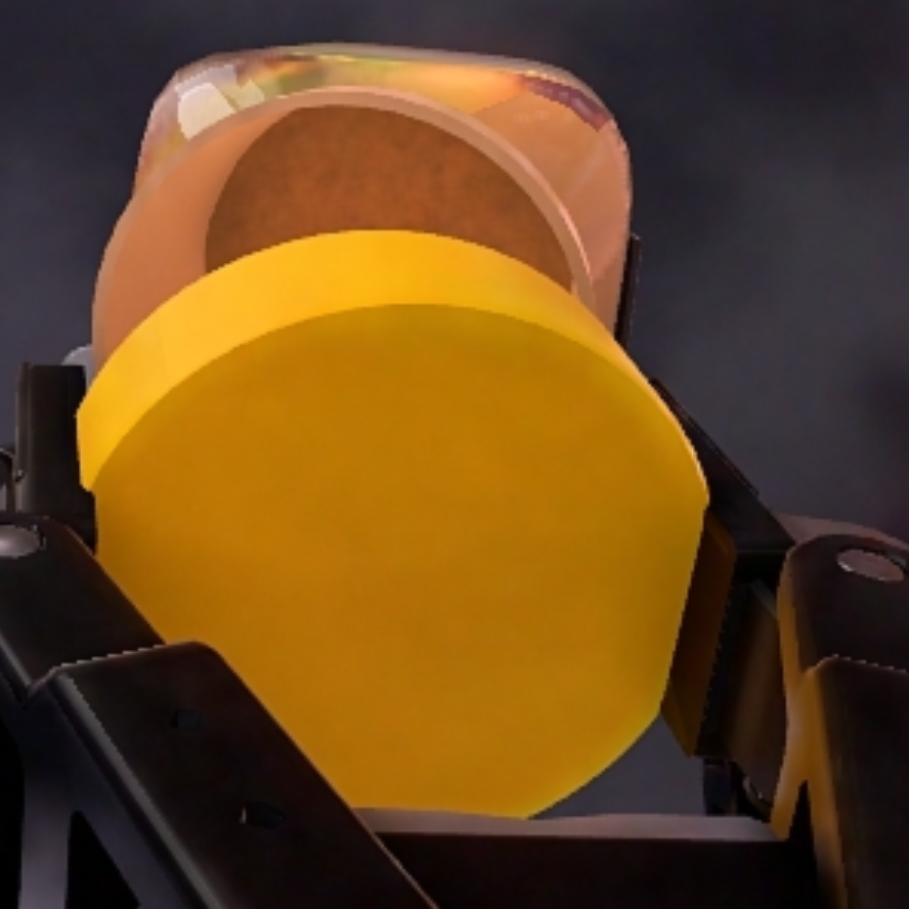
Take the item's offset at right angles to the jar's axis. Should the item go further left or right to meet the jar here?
left
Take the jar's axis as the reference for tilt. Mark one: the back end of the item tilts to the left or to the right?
right
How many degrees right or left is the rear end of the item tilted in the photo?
16.8° right.
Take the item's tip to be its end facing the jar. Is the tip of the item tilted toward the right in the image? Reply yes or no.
no
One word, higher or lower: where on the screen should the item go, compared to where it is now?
higher
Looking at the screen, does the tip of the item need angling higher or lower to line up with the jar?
Lower
